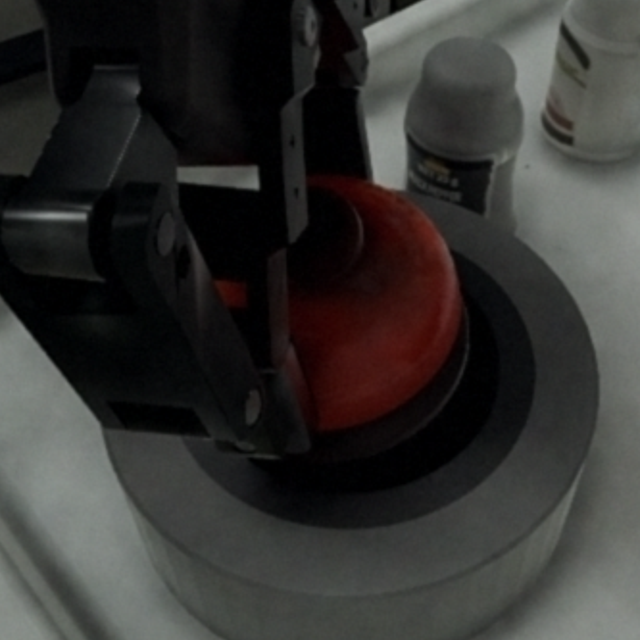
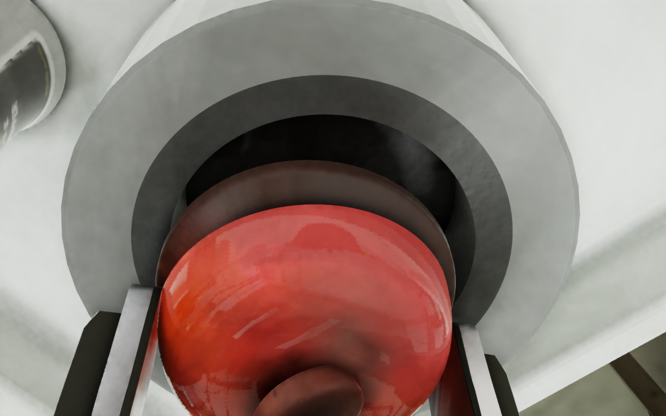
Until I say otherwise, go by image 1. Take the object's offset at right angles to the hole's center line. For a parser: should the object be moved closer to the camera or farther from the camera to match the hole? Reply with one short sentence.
It should be moved closer to the camera.
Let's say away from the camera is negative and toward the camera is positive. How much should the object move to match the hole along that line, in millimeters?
+4.4 mm
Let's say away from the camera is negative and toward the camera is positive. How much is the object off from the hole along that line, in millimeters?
-4.4 mm
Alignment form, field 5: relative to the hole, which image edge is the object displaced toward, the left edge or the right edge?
Left edge
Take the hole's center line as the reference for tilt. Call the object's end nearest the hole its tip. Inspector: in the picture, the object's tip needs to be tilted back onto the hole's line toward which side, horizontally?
Left
